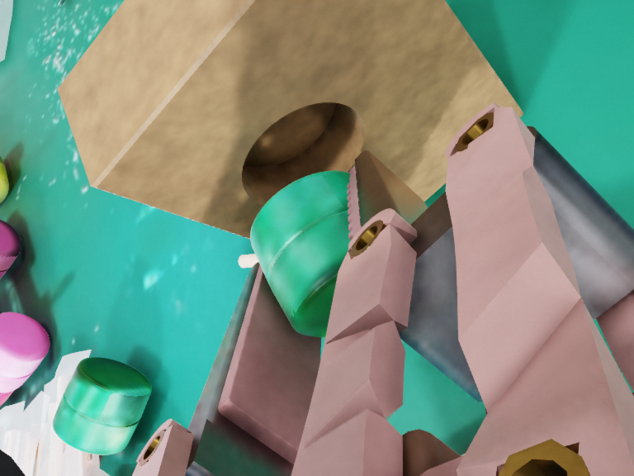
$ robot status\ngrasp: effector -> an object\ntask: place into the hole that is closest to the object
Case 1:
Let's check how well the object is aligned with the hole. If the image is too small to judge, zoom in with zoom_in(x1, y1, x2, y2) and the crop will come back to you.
zoom_in(140, 60, 430, 350)
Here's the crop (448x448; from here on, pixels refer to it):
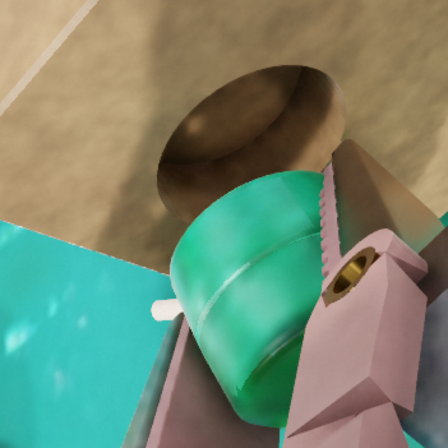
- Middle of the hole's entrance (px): [254, 151]
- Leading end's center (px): [258, 239]
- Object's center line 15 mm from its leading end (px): [300, 310]
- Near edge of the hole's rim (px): [217, 88]
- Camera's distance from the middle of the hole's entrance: 14.1 cm
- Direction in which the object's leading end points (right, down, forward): [-0.43, -0.74, 0.52]
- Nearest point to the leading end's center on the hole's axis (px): [283, 196]
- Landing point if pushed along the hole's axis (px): [231, 194]
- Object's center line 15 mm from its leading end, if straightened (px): [301, 309]
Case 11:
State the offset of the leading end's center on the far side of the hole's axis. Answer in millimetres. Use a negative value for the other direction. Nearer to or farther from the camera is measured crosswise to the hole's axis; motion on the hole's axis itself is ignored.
6
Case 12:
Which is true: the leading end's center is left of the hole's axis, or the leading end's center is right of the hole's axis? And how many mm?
Left, 7 mm
